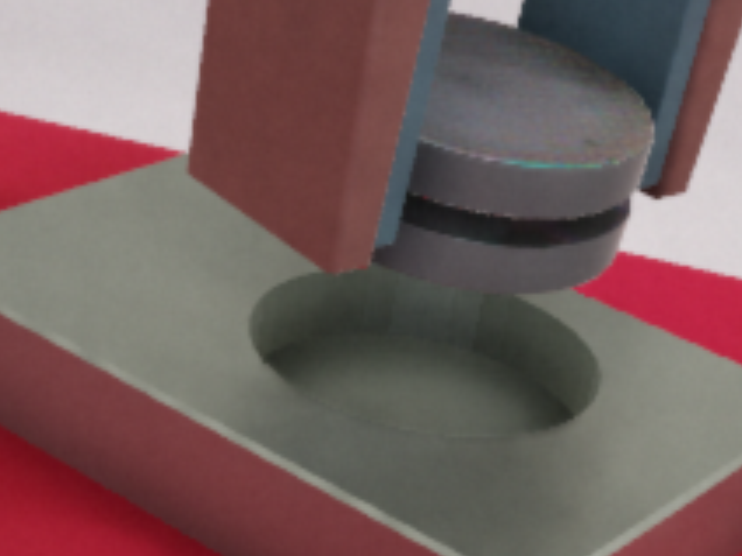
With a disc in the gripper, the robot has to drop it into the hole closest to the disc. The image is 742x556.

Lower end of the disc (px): [445, 203]
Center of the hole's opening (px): [425, 345]
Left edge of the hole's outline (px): [250, 313]
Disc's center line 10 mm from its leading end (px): [472, 109]
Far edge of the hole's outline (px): [438, 273]
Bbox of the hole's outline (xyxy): [248, 267, 601, 436]
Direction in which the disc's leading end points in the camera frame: [-0.22, 0.88, 0.43]
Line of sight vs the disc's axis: 64 degrees
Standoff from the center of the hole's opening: 14.7 mm
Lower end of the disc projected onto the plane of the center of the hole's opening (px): [420, 343]
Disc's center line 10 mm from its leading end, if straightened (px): [463, 105]
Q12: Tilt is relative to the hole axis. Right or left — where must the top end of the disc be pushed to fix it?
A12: It must be pushed to the left.
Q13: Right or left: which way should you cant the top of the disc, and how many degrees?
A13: Left, 5 degrees
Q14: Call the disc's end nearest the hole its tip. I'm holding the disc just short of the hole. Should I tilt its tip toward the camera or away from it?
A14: Toward the camera.
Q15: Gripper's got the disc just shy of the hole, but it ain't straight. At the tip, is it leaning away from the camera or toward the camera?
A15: Away
